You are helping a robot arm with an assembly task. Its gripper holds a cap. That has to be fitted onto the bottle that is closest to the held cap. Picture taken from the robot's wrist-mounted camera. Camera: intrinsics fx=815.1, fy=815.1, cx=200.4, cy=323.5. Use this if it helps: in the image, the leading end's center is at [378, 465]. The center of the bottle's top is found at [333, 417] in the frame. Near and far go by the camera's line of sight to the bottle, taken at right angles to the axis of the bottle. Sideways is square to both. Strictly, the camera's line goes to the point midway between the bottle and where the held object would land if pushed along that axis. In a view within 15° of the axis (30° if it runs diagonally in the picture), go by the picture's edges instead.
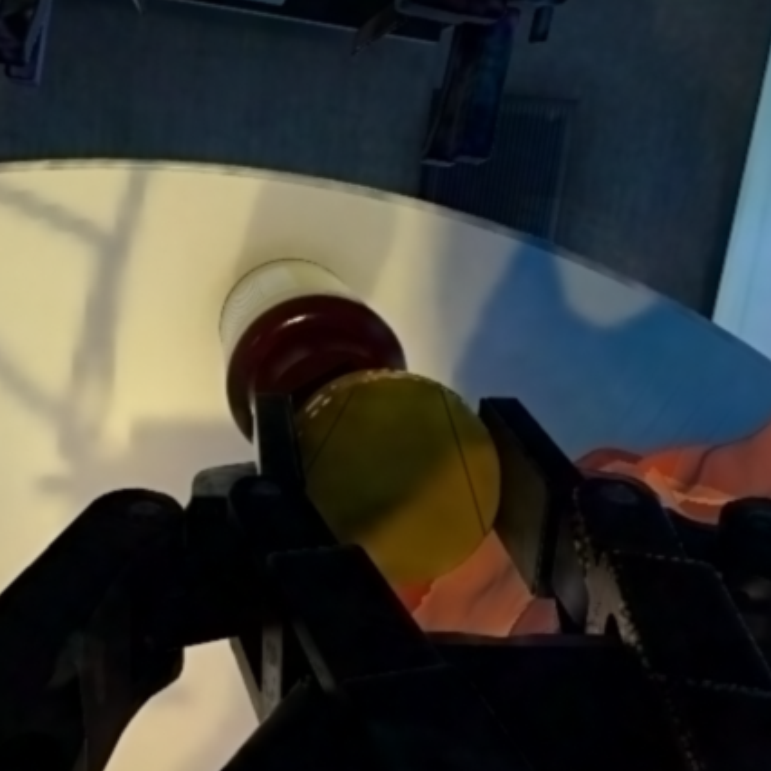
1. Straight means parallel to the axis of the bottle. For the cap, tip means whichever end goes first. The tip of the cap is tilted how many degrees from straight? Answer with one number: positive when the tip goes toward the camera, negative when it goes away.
-9°
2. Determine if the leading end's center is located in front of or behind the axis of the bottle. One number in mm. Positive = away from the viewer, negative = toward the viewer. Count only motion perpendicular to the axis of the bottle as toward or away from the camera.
+2.7
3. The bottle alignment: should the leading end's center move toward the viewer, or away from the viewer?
toward
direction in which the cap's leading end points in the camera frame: [0.01, -0.04, 1.00]
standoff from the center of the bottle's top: 29.2 mm
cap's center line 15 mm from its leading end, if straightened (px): [395, 496]
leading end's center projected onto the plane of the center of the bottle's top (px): [352, 419]
